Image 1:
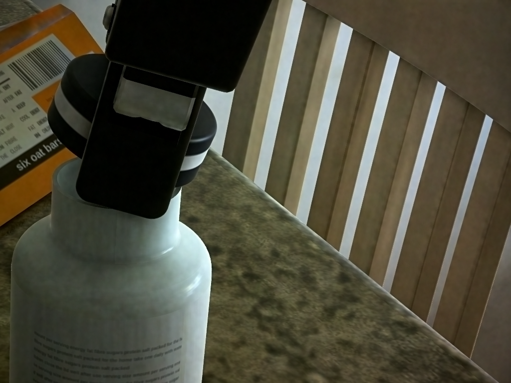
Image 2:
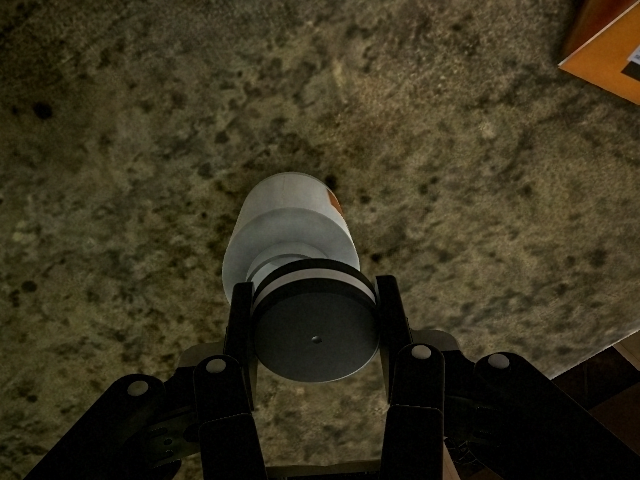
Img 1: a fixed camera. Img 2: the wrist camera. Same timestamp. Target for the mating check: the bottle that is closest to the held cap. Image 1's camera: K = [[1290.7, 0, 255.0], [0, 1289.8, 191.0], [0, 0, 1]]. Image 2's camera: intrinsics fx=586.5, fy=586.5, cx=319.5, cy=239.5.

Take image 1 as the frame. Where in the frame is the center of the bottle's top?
(117, 179)

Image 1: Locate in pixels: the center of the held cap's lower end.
(122, 143)

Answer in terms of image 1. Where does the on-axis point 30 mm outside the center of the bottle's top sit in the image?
(123, 65)

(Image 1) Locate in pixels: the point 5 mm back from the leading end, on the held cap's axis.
(130, 126)

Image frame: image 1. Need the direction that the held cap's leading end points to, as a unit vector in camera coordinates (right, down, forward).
[-0.42, 0.81, 0.41]

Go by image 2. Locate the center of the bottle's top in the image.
(291, 299)

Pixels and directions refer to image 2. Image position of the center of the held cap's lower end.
(314, 307)

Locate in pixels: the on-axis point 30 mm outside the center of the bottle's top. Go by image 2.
(291, 340)

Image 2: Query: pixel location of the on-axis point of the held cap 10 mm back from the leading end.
(316, 329)

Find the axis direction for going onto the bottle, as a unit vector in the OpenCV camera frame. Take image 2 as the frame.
[-0.05, -0.28, 0.96]

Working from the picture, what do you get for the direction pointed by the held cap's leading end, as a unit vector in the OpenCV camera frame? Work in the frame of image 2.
[-0.04, -0.58, 0.82]

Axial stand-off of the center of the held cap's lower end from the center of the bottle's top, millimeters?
7 mm

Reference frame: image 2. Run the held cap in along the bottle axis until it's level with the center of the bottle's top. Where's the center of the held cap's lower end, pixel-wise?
(314, 299)

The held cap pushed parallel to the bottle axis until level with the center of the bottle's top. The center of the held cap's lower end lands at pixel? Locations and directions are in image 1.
(121, 167)

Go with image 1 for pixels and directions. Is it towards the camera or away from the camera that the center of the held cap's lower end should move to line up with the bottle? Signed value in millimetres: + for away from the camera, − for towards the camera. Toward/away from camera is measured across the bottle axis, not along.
-7

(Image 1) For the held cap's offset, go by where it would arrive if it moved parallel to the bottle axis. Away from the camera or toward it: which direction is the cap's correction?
Toward the camera.

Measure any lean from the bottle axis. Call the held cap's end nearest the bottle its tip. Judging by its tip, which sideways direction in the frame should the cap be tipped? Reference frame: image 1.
Right

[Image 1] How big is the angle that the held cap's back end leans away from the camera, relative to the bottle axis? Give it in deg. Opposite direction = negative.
-2

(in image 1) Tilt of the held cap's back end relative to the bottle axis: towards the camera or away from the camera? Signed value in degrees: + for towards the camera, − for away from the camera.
2

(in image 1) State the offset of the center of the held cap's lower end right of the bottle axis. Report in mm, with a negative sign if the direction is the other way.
1
